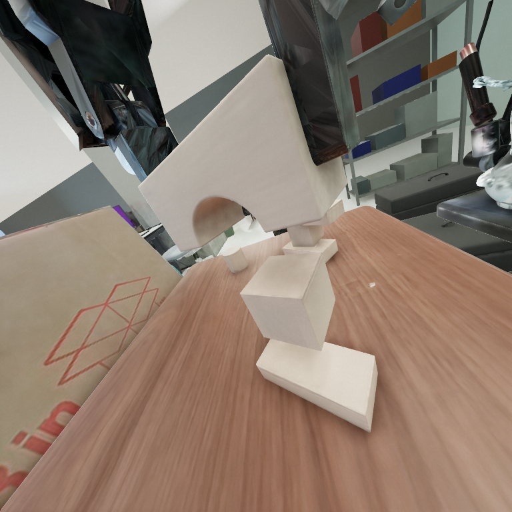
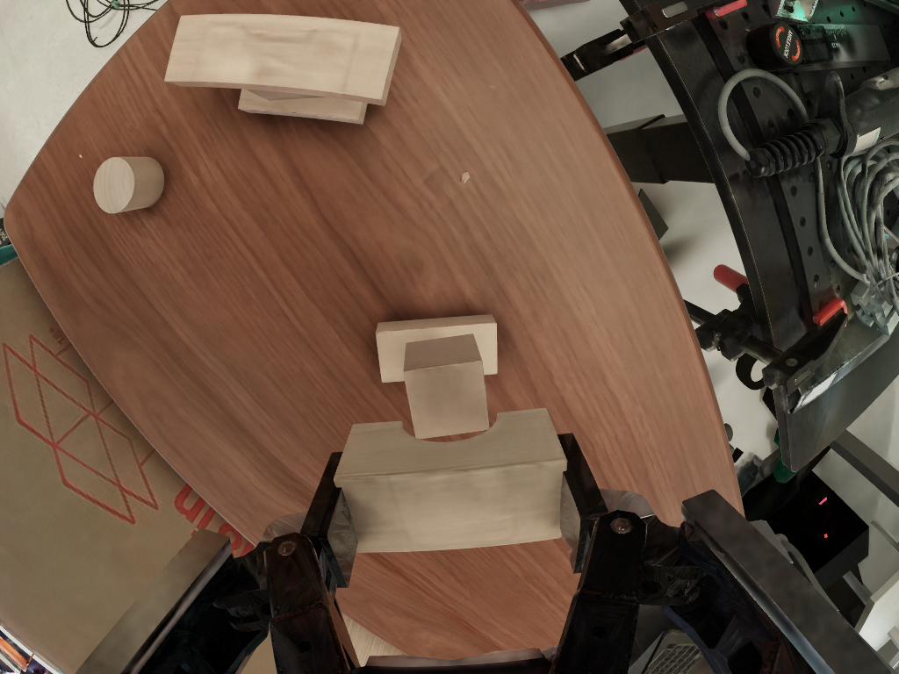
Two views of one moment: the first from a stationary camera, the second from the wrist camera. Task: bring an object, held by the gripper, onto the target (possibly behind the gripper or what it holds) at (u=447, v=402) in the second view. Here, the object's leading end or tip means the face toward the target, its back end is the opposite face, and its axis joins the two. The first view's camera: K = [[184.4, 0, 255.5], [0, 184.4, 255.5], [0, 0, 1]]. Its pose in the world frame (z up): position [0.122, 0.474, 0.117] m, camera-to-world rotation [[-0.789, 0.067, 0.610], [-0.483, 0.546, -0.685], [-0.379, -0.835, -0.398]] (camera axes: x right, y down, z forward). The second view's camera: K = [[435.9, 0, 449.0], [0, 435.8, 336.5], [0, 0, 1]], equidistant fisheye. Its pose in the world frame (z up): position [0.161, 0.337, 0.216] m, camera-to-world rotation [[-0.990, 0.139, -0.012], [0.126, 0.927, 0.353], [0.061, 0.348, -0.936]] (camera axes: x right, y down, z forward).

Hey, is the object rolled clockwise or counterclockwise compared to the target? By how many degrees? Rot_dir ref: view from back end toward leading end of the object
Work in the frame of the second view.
2° clockwise
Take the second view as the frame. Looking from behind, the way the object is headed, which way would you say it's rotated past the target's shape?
Clockwise.
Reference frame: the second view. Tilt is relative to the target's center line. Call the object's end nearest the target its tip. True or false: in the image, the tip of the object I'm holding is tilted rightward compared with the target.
True
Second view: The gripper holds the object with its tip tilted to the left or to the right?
The tip is tilted to the right.
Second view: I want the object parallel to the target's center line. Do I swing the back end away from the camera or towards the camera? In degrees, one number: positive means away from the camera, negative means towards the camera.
1
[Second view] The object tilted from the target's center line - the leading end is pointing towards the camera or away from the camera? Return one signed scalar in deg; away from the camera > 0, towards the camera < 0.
1
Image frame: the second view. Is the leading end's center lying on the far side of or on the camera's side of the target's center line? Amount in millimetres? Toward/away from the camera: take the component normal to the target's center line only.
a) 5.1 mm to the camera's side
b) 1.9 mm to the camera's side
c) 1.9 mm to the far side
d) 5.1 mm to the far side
d
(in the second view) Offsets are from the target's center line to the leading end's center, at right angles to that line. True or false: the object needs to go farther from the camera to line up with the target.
False
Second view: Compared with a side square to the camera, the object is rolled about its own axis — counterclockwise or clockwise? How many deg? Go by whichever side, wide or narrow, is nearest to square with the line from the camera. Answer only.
4° counterclockwise
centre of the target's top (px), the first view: (281, 271)
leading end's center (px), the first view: (251, 223)
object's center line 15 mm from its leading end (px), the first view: (233, 183)
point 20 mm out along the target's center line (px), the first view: (265, 231)
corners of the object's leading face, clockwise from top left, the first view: (180, 252), (223, 224), (348, 183), (322, 220)
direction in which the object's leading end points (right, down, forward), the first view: [0.41, 0.84, 0.35]
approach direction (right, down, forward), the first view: [0.38, 0.84, 0.40]
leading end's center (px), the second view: (452, 454)
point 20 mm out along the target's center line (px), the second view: (451, 431)
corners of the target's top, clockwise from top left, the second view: (401, 371), (483, 359), (490, 430), (415, 440)
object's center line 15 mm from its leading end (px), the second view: (453, 483)
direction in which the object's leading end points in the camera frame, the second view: [0.00, -0.33, 0.94]
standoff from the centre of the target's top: 26.1 mm
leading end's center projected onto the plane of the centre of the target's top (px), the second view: (448, 414)
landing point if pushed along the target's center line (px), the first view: (275, 279)
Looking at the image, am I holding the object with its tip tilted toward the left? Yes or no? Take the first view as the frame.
No
